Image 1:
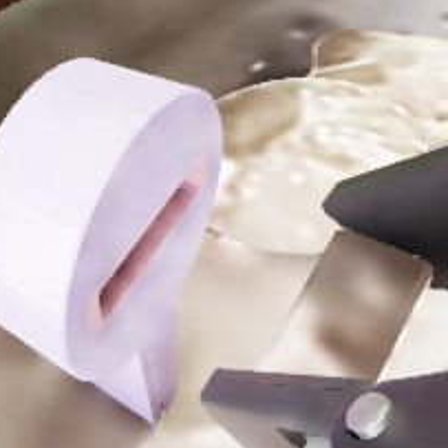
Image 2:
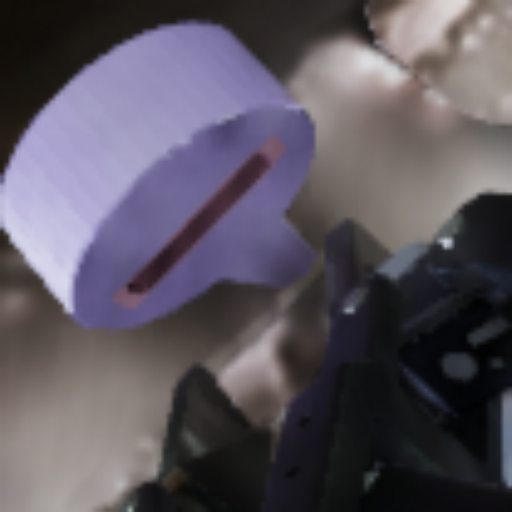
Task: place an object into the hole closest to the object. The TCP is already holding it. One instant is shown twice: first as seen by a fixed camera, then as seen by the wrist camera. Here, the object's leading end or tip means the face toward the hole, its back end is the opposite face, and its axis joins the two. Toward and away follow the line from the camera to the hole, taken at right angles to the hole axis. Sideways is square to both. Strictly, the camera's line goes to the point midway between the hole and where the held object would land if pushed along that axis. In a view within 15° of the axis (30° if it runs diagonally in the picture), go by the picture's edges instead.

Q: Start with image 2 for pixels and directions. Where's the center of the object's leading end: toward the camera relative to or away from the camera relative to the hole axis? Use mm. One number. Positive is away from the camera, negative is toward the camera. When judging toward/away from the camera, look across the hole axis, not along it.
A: 4
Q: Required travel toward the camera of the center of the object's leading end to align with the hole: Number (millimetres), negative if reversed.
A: 4
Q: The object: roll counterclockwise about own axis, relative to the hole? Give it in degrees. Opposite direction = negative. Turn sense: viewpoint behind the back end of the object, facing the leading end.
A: 9
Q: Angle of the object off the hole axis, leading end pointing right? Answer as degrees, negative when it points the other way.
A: 2
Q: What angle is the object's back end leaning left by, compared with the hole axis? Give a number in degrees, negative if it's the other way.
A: 2
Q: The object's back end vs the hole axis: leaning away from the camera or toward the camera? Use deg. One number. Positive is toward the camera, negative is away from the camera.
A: -1
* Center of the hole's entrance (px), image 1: (153, 237)
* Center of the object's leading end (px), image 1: (290, 316)
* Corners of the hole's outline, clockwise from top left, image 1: (198, 158), (199, 190), (103, 323), (97, 294)
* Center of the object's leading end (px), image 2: (283, 317)
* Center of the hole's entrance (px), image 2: (200, 224)
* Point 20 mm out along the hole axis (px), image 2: (261, 295)
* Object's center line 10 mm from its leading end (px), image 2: (314, 355)
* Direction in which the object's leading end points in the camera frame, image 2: [-0.61, -0.74, 0.27]
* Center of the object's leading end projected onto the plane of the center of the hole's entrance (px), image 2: (206, 229)
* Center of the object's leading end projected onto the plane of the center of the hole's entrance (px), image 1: (153, 249)
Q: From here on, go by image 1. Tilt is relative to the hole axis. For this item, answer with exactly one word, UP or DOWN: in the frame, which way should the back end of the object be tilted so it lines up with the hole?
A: UP
